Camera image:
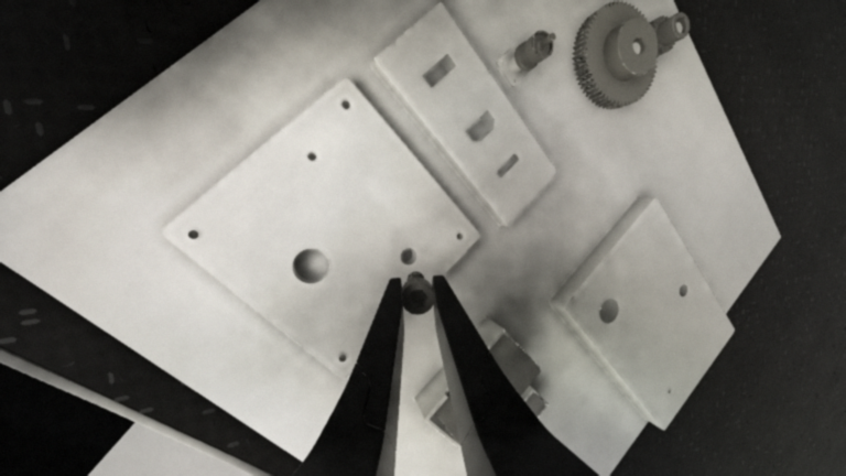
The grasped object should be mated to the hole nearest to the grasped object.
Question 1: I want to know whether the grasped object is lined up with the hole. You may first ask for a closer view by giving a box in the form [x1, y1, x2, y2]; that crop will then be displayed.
[350, 220, 470, 340]
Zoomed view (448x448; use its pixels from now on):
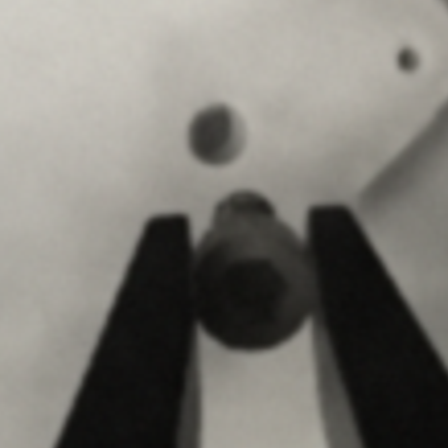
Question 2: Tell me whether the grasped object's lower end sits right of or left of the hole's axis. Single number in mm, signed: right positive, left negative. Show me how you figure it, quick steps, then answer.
Leading end at [243, 221], hole at [219, 135]
Gap along the axis ≈ 23.3 mm
Pushed straight in, it lands at [198, 186]
Its miss has a component of 21.2 px left
Scale that way ≈ 6.67 px/mm
Offset = 21.2 / 6.67 = 3.2 mm
Answer: -3.2
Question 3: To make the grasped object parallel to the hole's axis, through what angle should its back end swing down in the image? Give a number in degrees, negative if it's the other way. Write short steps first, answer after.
Leading end at [243, 221]
20 mm back along its center line: [249, 268]
If it were straight, that would be at [296, 261]
The difference has a component of 5.0 px down in the image
At about 9.02 px/mm, that's 5.0 / 9.02 = 0.6 mm
Its back end leans asin(0.6 / 20) = 2° that way, so its leading end points up in the image
Answer: -2
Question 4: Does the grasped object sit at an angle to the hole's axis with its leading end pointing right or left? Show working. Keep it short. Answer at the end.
Leading end at [243, 221]
20 mm back along its center line: [249, 268]
If it were straight, that would be at [296, 261]
The difference has a component of 44.6 px left
At about 8.79 px/mm, that's 44.6 / 8.79 = 5.1 mm
Its back end leans asin(5.1 / 20) = 15° that way, so its leading end points right
Answer: Right
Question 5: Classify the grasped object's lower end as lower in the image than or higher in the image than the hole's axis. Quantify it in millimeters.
Lower, 7.4 mm
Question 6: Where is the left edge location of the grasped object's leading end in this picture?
[211, 221]
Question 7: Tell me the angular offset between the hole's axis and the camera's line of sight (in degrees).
18°
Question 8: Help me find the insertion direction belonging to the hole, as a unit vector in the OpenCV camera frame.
[-0.31, -0.09, 0.95]
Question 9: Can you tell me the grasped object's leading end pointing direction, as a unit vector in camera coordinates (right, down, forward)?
[-0.06, -0.12, 0.99]
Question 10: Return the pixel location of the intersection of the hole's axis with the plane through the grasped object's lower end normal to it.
[267, 162]
